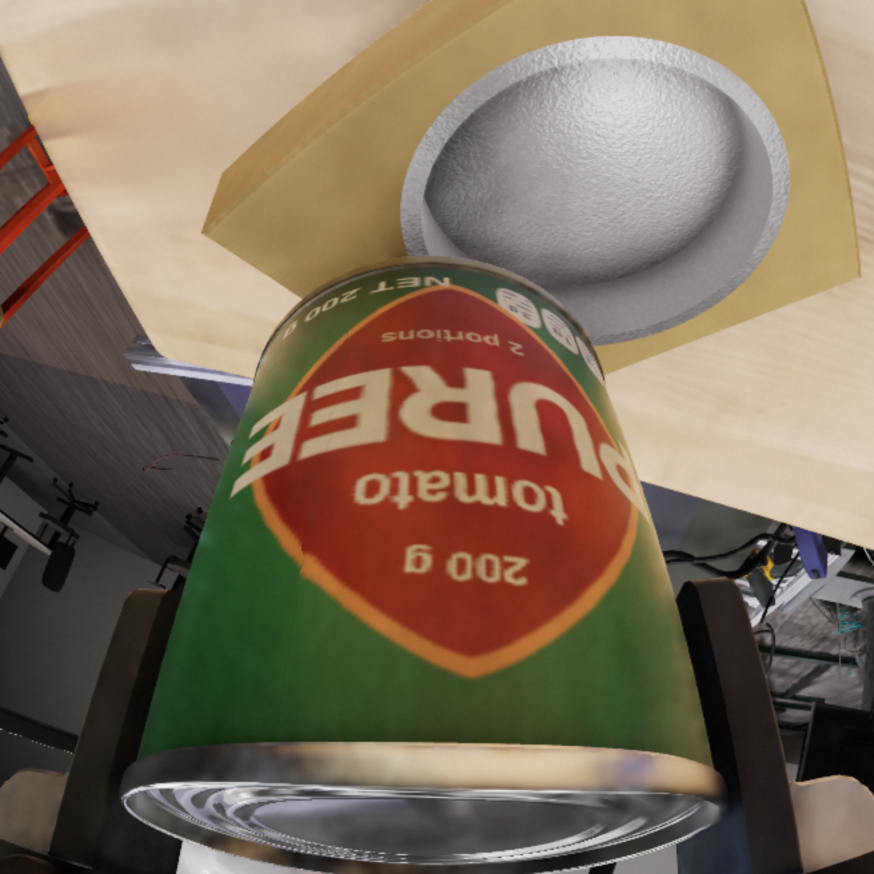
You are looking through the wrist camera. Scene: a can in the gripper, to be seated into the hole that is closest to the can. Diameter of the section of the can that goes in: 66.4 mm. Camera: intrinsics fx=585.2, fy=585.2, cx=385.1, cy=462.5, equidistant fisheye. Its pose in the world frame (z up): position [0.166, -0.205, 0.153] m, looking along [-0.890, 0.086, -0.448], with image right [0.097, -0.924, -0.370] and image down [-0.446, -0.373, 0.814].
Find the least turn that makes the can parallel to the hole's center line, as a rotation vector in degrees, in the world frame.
[4, -18, -7]
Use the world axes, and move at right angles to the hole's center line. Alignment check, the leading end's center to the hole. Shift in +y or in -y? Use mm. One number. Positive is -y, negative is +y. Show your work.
Move right ≈ 38.4 mm, along [0.37, -0.87, -0.33]
Move away from the camera ≈ -16.6 mm, along [-0.93, -0.34, -0.13]
y: 38.4 × -0.87 + -16.6 × -0.34 = -27.8 mm
Answer: 27.8
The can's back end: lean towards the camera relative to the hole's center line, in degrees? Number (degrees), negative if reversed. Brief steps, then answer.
If it were straight, the can would be seen about 59° from end-on
It's seen about 40° from end-on
Its back end leans 59 - 40 = 19° towards the camera, so its leading end points away from the camera
Answer: 19
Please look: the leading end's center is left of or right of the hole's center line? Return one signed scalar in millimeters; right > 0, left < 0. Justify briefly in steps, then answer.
Leading end at (429, 418), hole at (605, 223)
Gap along the axis ≈ 27.9 mm
Pushed straight in, it lands at (426, 307)
Its miss has a component of 191.3 px left
Scale that way ≈ 4.98 px/mm
Offset = 191.3 / 4.98 = 38.4 mm
Answer: -38.4
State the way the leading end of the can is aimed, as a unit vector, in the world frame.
[-0.32, 0.27, -0.91]
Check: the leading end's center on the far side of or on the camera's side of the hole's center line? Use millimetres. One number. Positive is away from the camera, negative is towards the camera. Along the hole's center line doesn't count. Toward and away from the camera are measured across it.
16.6
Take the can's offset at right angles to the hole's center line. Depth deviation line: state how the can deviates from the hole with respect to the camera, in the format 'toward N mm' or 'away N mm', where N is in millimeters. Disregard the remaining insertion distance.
away 16.6 mm
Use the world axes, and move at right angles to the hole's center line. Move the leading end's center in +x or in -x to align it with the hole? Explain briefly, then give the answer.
Move right ≈ 38.4 mm, along [0.37, -0.87, -0.33]
Move away from the camera ≈ -16.6 mm, along [-0.93, -0.34, -0.13]
x: 38.4 × 0.37 + -16.6 × -0.93 = 29.6 mm
Answer: +x
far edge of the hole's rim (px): (603, 335)
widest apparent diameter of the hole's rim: 354 px
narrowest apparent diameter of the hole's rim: 272 px
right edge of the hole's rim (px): (769, 212)
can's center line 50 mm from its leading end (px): (427, 663)
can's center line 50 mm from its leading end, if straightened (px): (431, 693)
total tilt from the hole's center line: 19°
